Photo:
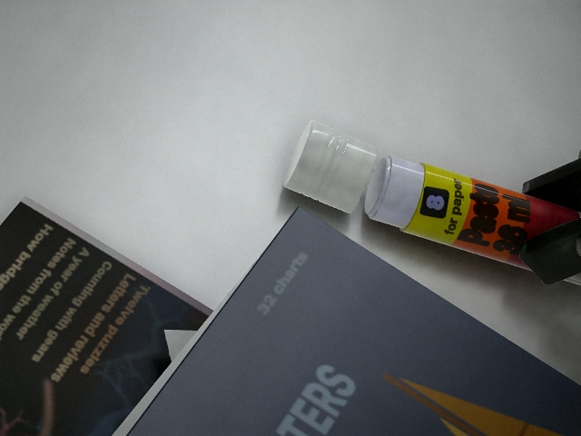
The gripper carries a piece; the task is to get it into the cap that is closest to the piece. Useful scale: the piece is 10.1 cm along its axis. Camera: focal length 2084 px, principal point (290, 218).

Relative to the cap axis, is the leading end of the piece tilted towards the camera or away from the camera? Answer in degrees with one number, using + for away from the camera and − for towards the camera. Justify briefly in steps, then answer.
Leading end at (374, 185)
50 mm back along its center line: (489, 220)
If it were straight, that would be at (487, 232)
The difference has a component of 1.8 px away from the camera
At about 0.52 px/mm, that's 1.8 / 0.52 = 3.5 mm
Its tail end leans asin(3.5 / 50) = 4° that way, so its leading end points towards the camera
=> -4
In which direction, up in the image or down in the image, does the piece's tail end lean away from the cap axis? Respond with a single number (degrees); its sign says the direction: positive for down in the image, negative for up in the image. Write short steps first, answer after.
Leading end at (374, 185)
50 mm back along its center line: (489, 220)
If it were straight, that would be at (487, 232)
The difference has a component of 11.7 px up in the image
At about 2.46 px/mm, that's 11.7 / 2.46 = 4.8 mm
Its tail end leans asin(4.8 / 50) = 6° that way, so its leading end points down in the image
=> -6
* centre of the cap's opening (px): (363, 180)
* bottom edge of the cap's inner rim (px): (350, 211)
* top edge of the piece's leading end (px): (384, 156)
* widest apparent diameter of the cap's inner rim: 66 px
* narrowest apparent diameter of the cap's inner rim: 10 px
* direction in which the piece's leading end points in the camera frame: [-0.94, -0.28, -0.19]
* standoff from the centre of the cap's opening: 5.3 mm
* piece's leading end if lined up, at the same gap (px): (375, 185)
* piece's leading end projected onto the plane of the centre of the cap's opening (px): (362, 180)
